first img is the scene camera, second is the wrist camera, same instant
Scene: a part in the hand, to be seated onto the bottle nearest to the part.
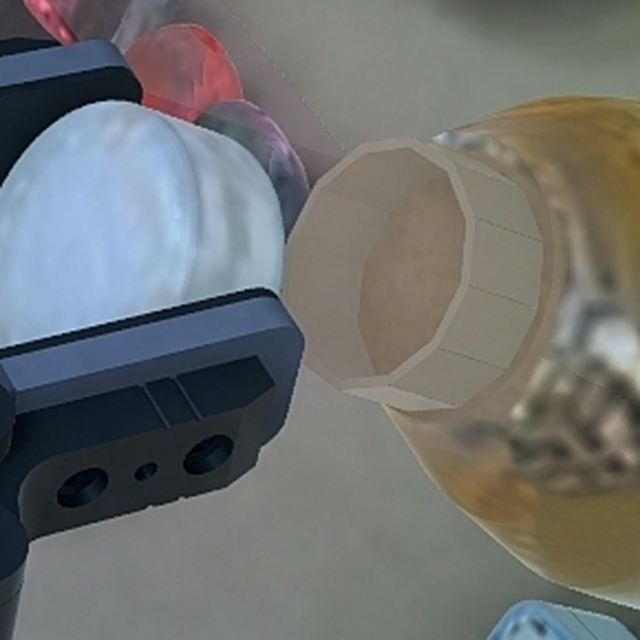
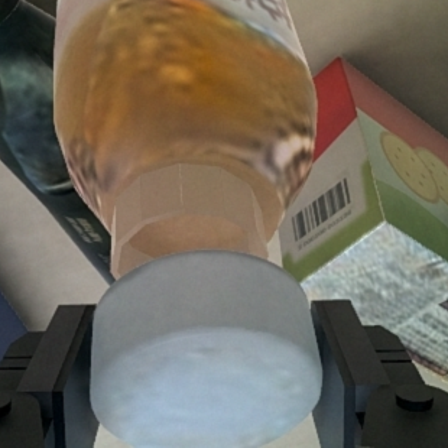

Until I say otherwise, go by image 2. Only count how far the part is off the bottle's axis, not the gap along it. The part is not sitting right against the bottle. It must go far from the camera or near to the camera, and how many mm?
Far from the camera, by 12.6 mm.
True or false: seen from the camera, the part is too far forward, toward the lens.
True
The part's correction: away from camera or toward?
Away from the camera.
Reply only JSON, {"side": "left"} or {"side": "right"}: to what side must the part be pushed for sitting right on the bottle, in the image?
{"side": "left"}
